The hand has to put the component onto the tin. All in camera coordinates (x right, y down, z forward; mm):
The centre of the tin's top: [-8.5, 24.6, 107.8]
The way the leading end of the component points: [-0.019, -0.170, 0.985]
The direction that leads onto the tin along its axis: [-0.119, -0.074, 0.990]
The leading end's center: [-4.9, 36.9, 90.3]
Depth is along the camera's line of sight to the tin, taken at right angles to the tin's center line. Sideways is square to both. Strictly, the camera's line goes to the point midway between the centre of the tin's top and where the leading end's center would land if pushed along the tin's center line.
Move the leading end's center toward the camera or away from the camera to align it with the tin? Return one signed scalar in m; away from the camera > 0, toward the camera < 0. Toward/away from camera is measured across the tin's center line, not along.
-0.0111

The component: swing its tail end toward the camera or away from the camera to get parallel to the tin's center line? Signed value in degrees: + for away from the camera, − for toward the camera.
-4.8

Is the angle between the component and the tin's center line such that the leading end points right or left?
right
